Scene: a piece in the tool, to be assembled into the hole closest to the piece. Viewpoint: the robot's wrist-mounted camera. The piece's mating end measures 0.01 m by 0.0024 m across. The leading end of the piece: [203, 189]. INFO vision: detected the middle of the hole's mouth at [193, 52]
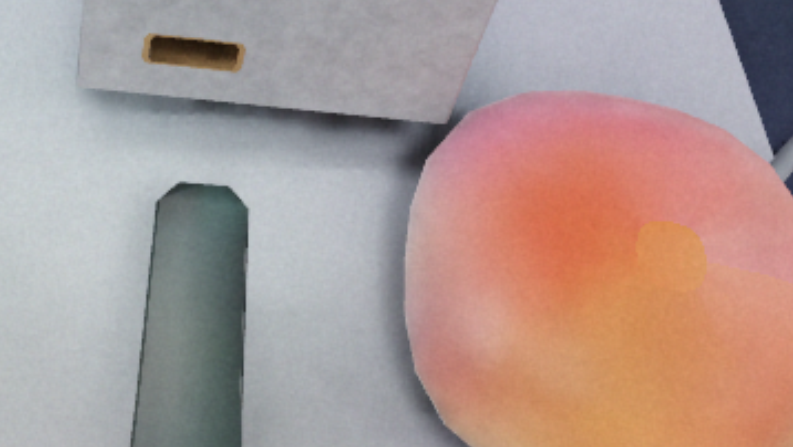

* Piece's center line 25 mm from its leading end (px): [189, 402]
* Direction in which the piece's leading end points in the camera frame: [0.06, -0.80, 0.59]
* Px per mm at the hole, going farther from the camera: 6.4
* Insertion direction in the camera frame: [-0.05, -0.66, 0.75]
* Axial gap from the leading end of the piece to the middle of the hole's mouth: 27.4 mm
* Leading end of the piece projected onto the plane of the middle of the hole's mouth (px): [193, 51]
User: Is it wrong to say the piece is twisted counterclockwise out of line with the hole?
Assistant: No
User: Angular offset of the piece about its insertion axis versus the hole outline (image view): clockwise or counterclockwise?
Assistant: counterclockwise
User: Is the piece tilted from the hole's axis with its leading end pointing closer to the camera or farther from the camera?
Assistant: Closer
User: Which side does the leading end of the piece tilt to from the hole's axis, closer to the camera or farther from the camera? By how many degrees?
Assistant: Closer, 12°
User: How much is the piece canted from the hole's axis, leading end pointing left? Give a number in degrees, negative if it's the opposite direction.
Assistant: -7
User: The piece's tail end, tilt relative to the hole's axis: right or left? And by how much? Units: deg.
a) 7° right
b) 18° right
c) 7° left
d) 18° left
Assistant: c
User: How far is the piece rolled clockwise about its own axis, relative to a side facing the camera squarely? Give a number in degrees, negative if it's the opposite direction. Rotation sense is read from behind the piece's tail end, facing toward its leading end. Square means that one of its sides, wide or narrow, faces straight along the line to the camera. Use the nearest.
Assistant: 2
